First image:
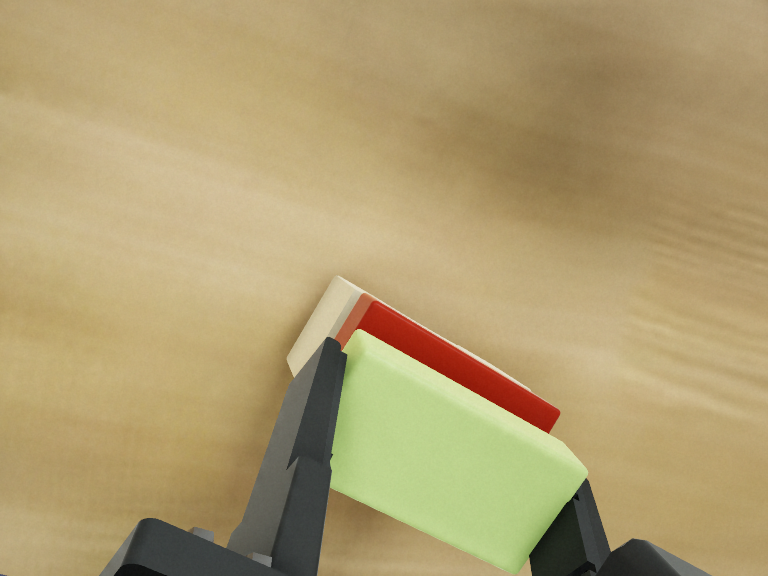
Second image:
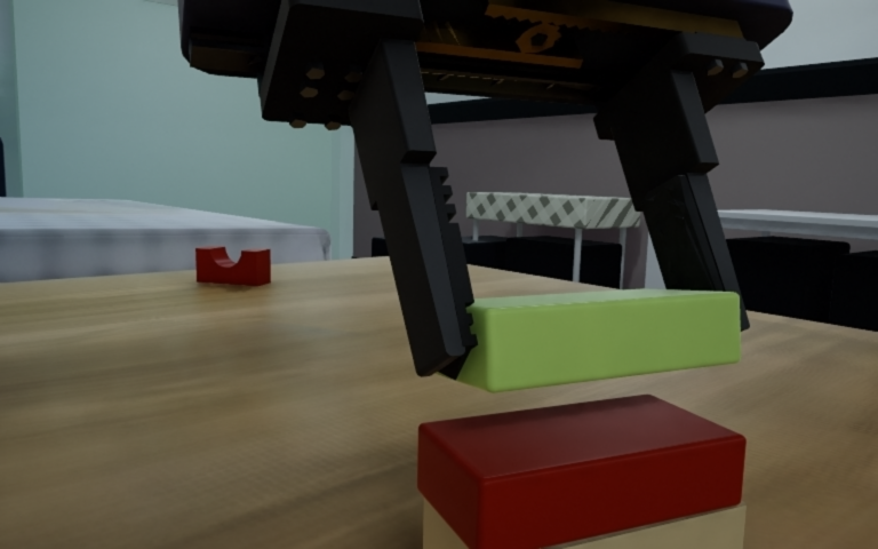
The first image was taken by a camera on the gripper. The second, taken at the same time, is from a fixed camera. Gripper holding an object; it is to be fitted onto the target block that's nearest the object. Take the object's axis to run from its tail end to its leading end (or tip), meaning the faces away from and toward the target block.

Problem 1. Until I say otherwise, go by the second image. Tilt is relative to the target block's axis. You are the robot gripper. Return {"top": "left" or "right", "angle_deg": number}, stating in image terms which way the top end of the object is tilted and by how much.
{"top": "left", "angle_deg": 5}
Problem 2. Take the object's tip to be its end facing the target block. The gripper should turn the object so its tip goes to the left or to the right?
So the tip goes to the left.
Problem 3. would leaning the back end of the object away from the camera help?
no
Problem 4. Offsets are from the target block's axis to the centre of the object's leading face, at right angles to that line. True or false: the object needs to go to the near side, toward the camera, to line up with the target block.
True
